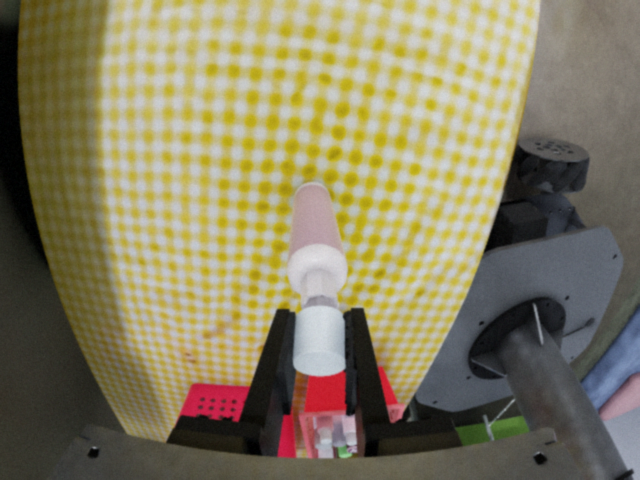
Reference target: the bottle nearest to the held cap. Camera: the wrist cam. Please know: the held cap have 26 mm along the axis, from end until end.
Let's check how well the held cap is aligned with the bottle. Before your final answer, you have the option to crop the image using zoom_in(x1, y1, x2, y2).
zoom_in(260, 270, 380, 390)
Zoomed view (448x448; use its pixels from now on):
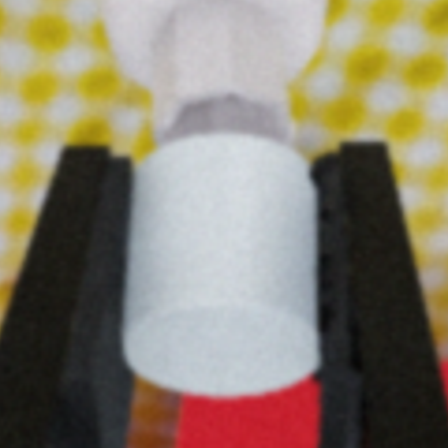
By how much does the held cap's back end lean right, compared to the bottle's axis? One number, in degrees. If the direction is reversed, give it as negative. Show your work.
Leading end at [225, 188]
20 mm back along its center line: [223, 315]
If it were straight, that would be at [232, 299]
The difference has a component of 9.8 px left
At about 7.97 px/mm, that's 9.8 / 7.97 = 1.2 mm
Its back end leans asin(1.2 / 20) = 3° that way, so its leading end points right
Answer: -3
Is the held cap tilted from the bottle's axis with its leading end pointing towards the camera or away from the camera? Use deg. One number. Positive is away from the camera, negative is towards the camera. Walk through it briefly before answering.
If it were straight, the held cap would be seen about 45° from end-on
It's seen about 55° from end-on
Its back end leans 55 - 45 = 10° away from the camera, so its leading end points towards the camera
Answer: -10
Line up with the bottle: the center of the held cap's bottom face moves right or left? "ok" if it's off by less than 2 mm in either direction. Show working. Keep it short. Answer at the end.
Leading end at [225, 188], bottle at [224, 139]
Gap along the axis ≈ 10.2 mm
Pushed straight on, it lands at [222, 138]
Its miss has a component of 2.3 px left
Scale that way ≈ 7.01 px/mm
Offset = 2.3 / 7.01 = 0.3 mm
Answer: ok
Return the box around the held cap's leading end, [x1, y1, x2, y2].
[131, 131, 319, 239]
